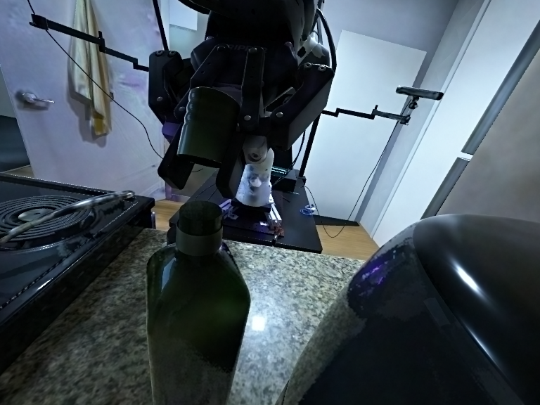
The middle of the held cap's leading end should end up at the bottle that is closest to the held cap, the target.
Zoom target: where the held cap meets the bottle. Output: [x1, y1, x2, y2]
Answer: [100, 50, 310, 260]
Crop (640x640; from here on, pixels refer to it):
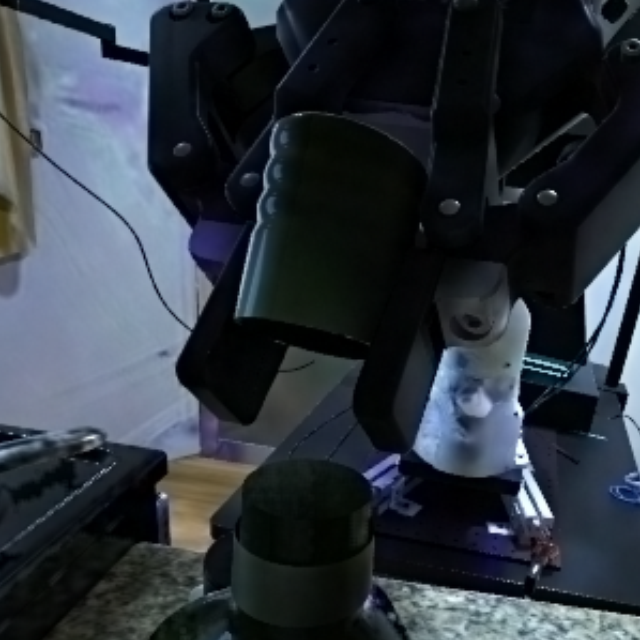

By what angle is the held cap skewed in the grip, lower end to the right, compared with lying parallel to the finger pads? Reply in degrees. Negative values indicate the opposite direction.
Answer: 0

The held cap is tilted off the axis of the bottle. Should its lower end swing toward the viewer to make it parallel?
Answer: No

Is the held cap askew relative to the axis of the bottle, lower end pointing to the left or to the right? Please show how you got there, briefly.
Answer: Lower end at (316, 341)
30 mm back along its center line: (346, 194)
If it were straight, that would be at (326, 178)
The difference has a component of 21.9 px to the right
At about 5.6 px/mm, that's 21.9 / 5.6 = 3.9 mm
Its upper end leans asin(3.9 / 30) = 7° that way, so its lower end points to the left
=> Left
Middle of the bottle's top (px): (309, 487)
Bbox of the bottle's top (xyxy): [242, 458, 372, 520]
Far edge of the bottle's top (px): (311, 458)
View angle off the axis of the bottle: 60 degrees
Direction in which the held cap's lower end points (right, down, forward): [-0.19, 0.98, -0.03]
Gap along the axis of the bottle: 33.2 mm
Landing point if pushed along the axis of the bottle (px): (308, 487)
